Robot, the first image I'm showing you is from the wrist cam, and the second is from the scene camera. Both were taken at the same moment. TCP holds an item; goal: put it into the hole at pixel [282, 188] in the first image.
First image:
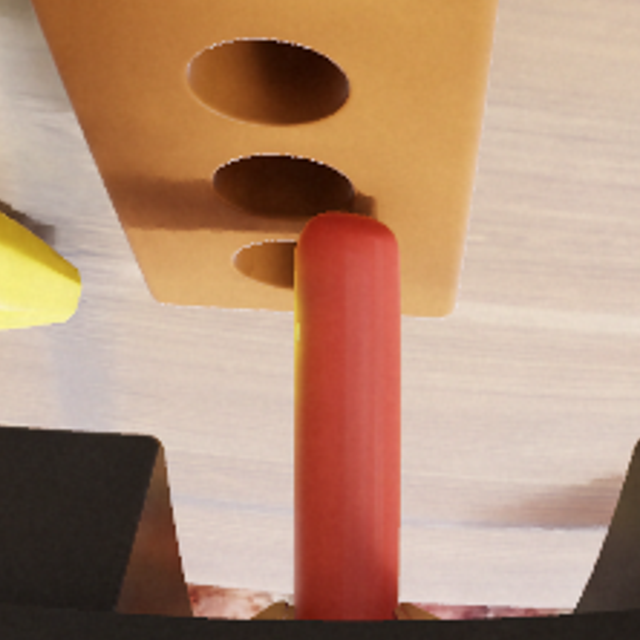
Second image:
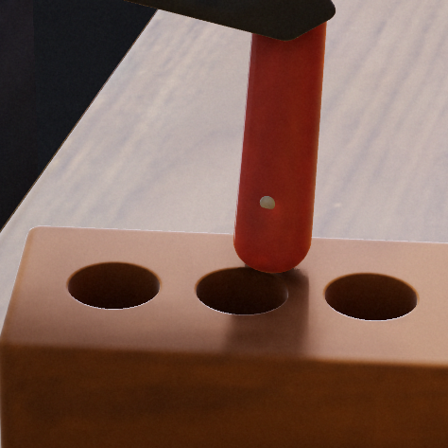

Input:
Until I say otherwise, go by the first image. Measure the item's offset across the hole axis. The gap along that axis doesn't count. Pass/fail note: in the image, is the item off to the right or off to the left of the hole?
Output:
Off to the right
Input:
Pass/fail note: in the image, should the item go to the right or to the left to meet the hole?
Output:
To the left
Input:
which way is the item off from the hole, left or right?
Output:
right
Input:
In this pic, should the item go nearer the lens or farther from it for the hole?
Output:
Nearer
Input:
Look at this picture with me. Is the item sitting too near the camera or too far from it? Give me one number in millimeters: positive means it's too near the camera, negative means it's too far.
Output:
-5.2 mm
